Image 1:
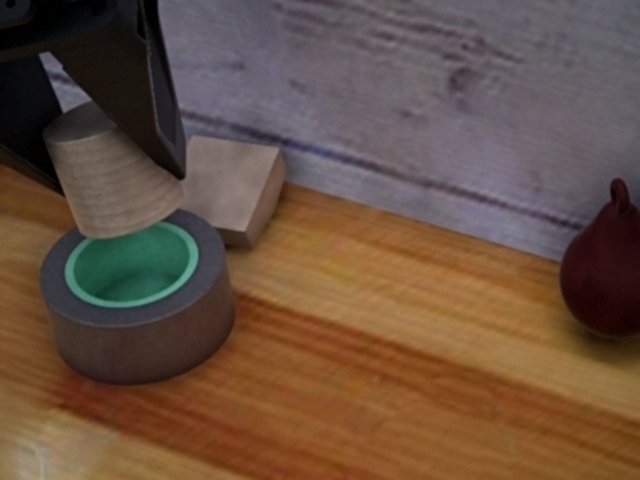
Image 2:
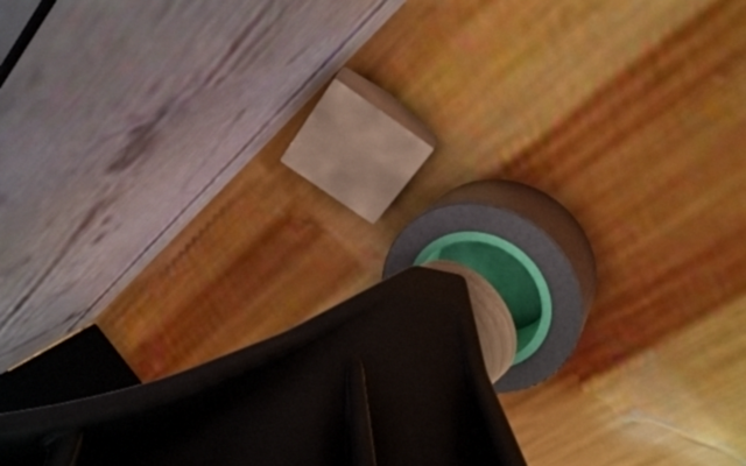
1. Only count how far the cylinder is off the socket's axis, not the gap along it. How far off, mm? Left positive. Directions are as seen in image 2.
-0.9 mm
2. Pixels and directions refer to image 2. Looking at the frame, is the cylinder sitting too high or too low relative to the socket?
Too high
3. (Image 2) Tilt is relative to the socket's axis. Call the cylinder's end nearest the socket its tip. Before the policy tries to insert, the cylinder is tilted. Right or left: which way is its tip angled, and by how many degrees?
Right, 16.8 degrees
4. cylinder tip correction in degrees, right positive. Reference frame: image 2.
-16.8
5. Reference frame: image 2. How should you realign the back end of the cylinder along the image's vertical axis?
Tilt it up
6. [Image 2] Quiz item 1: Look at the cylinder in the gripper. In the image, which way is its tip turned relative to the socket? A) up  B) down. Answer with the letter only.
A
